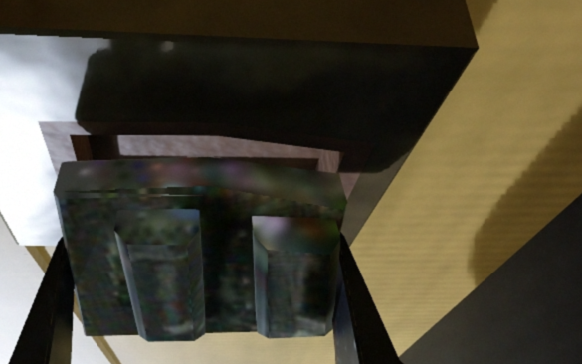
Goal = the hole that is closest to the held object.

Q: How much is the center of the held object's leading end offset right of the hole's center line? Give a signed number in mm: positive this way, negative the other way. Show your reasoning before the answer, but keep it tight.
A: Leading end at (202, 234), hole at (205, 191)
Gap along the axis ≈ 10.7 mm
Pushed straight in, it lands at (202, 191)
Its miss has a component of 3.0 px left
Scale that way ≈ 4.45 px/mm
Offset = 3.0 / 4.45 = 0.7 mm
=> -0.7
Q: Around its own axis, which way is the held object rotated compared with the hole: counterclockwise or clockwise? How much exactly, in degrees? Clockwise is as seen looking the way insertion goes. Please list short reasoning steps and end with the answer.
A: Across its leading end, its midline runs from (77, 235) to (325, 234)
Matched to the hole, that would run from (76, 231) to (324, 237)
So it's rolled about 2° counterclockwise
=> Counterclockwise, 2°
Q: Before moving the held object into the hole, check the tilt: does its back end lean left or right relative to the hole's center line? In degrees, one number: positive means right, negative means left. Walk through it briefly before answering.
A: Leading end at (202, 234)
10 mm back along its center line: (202, 269)
If it were straight, that would be at (202, 278)
The difference has a component of 0.8 px right
At about 4.87 px/mm, that's 0.8 / 4.87 = 0.2 mm
Its back end leans asin(0.2 / 10) = 1° that way, so its leading end points left
=> 1
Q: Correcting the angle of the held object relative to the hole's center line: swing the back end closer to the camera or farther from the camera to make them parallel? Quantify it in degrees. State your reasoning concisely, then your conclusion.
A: If it were straight, the held object would be seen about 65° from end-on
It's seen about 44° from end-on
Its back end leans 65 - 44 = 21° closer to the camera, so its leading end points farther from the camera
=> Farther, 21°
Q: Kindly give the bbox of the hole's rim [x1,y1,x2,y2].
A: [69, 134, 344, 234]
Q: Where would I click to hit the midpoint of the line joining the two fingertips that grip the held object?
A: (202, 231)
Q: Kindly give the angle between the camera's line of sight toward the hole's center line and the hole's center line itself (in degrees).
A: 60°
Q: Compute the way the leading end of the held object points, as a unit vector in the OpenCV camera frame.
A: [-0.03, -0.66, 0.75]
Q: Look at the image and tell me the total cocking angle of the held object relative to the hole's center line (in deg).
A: 21°
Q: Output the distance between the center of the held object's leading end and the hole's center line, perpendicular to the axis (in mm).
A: 0.7 mm
